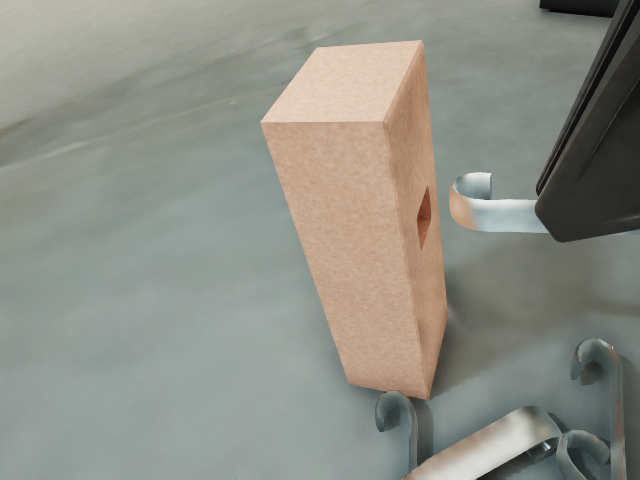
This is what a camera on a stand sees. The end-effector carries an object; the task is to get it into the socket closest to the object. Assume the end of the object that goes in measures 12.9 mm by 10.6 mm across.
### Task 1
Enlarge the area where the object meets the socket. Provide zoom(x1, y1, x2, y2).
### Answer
zoom(350, 100, 550, 300)
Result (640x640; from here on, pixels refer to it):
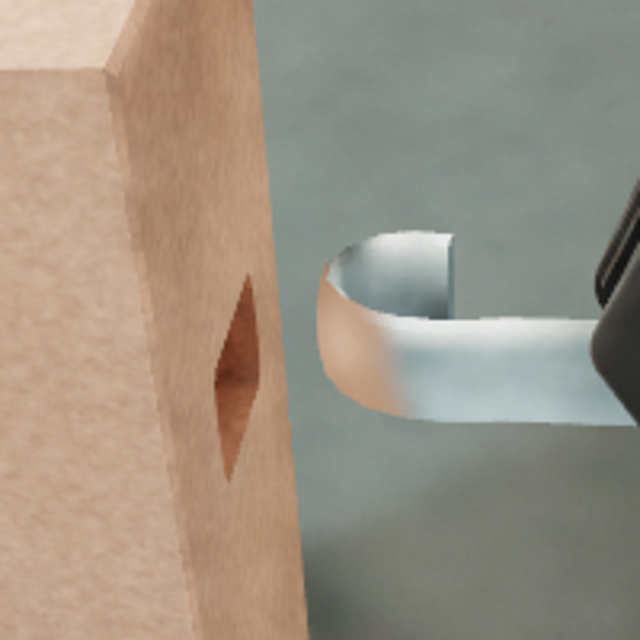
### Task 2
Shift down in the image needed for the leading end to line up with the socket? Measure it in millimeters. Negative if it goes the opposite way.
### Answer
5.2
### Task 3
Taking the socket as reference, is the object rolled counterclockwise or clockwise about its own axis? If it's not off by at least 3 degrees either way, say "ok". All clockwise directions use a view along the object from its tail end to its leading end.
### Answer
ok
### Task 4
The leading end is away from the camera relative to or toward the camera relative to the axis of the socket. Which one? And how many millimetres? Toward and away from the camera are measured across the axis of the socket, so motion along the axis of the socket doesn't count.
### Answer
Away, 0.7 mm
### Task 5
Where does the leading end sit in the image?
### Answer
x=320, y=319
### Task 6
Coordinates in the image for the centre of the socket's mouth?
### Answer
x=238, y=377
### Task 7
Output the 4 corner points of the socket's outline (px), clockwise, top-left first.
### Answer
x=250, y=263, x=261, y=374, x=226, y=492, x=212, y=380
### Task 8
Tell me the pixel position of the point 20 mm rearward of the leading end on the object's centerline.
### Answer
x=582, y=328
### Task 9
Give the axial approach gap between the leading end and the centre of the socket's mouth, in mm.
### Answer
6.2 mm
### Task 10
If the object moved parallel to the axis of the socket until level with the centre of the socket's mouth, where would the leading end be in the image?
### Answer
x=244, y=315
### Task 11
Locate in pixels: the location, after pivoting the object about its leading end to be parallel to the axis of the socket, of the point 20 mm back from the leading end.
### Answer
x=582, y=332
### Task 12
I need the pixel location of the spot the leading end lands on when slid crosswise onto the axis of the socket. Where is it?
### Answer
x=314, y=382
